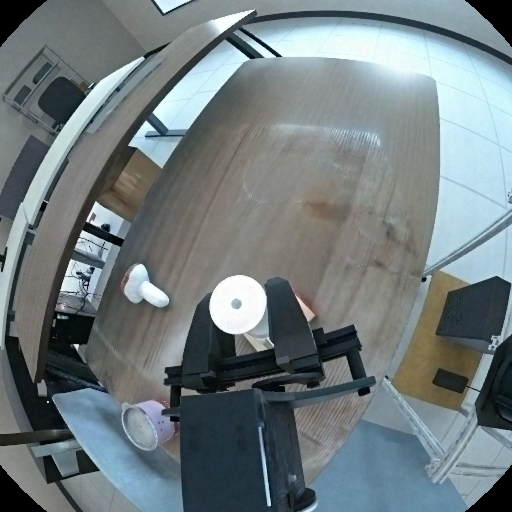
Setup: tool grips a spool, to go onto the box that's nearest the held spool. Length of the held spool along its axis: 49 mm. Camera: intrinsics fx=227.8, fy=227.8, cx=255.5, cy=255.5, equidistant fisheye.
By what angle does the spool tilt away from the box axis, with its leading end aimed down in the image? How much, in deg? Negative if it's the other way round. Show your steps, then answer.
Leading end at [261, 317]
30 mm back along its center line: [248, 310]
If it were straight, that would be at [245, 316]
The difference has a component of 6.0 px up in the image
At about 1.75 px/mm, that's 6.0 / 1.75 = 3.4 mm
Its tail end leans asin(3.4 / 30) = 7° that way, so its leading end points down in the image
Final answer: 7
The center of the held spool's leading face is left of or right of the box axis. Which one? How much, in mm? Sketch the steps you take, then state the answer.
Leading end at [261, 317], box at [275, 321]
Gap along the axis ≈ 83.9 mm
Pushed straight on, it lands at [286, 317]
Its miss has a component of 11.4 px right
Scale that way ≈ 0.93 px/mm
Offset = 11.4 / 0.93 = 12.3 mm
Final answer: Right, 12.3 mm
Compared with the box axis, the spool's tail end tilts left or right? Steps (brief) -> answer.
Leading end at [261, 317]
30 mm back along its center line: [248, 310]
If it were straight, that would be at [245, 316]
The difference has a component of 2.6 px right
At about 1.64 px/mm, that's 2.6 / 1.64 = 1.6 mm
Its tail end leans asin(1.6 / 30) = 3° that way, so its leading end points left
Final answer: Right
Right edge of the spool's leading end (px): [283, 316]
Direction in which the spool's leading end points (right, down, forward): [0.28, 0.38, 0.88]
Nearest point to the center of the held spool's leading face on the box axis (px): [245, 322]
